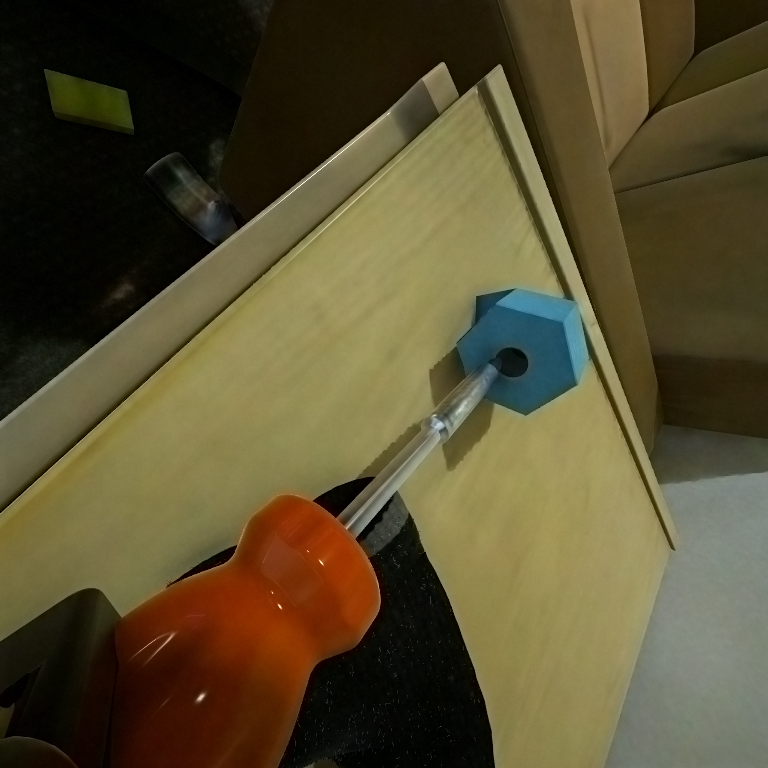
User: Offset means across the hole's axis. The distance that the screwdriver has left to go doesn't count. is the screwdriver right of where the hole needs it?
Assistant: no
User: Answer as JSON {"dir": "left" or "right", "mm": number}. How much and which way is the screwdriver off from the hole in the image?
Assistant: {"dir": "left", "mm": 4.9}
